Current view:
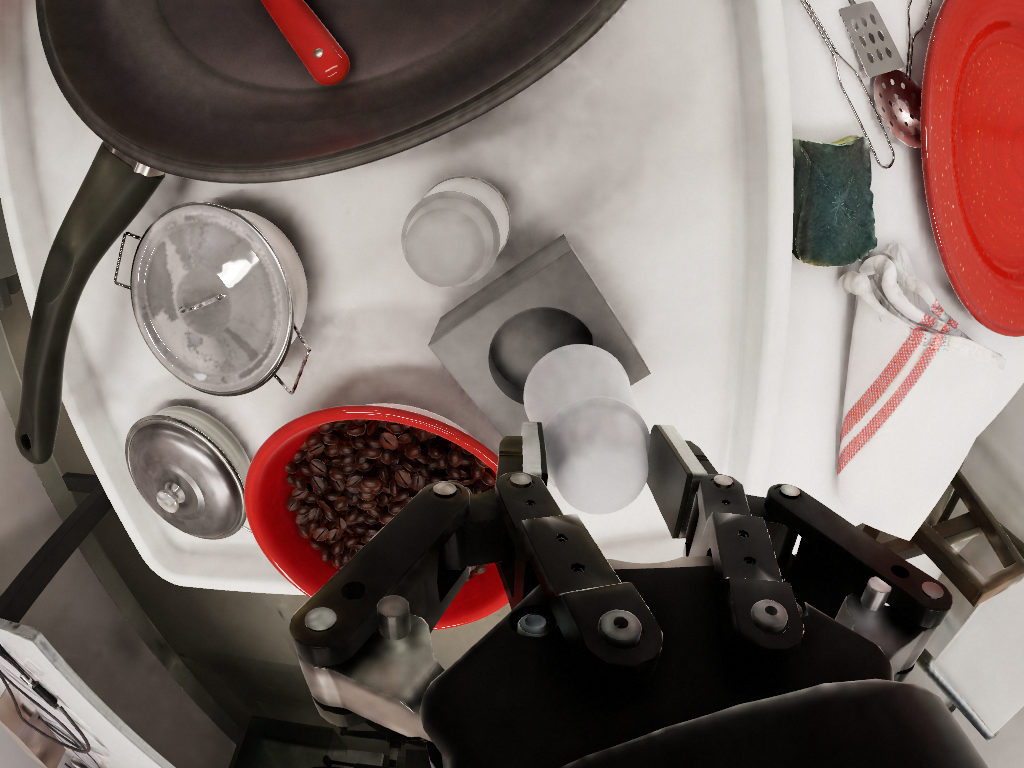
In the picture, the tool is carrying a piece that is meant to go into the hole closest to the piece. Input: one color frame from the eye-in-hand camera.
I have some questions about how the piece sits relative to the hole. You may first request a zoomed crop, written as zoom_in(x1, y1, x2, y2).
zoom_in(410, 230, 730, 550)
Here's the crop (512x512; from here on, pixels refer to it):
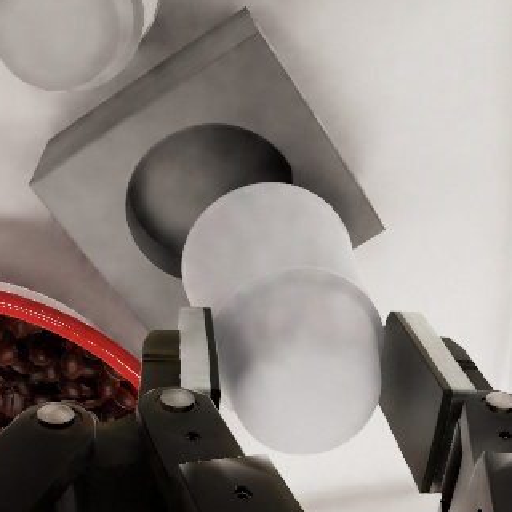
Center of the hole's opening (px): (213, 207)
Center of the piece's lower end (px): (267, 264)
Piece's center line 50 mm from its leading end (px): (296, 352)
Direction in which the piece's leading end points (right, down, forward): [-0.01, -0.35, 0.94]
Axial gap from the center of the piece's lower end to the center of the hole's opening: 13.7 mm
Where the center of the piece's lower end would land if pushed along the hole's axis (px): (262, 242)
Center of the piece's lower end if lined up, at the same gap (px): (215, 227)
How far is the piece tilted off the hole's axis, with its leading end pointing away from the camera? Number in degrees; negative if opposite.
+4.8
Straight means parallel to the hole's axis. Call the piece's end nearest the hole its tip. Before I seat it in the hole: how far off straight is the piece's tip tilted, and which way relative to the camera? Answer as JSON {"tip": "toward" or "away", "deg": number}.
{"tip": "away", "deg": 4.8}
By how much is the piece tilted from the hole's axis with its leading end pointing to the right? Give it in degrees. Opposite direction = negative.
-2.0
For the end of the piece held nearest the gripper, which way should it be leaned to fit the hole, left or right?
left
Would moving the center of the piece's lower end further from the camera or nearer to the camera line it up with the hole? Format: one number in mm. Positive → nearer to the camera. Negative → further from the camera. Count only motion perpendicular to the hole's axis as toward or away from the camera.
+13.2
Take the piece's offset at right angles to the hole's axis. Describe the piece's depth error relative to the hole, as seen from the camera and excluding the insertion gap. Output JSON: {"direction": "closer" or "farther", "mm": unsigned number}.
{"direction": "farther", "mm": 13.2}
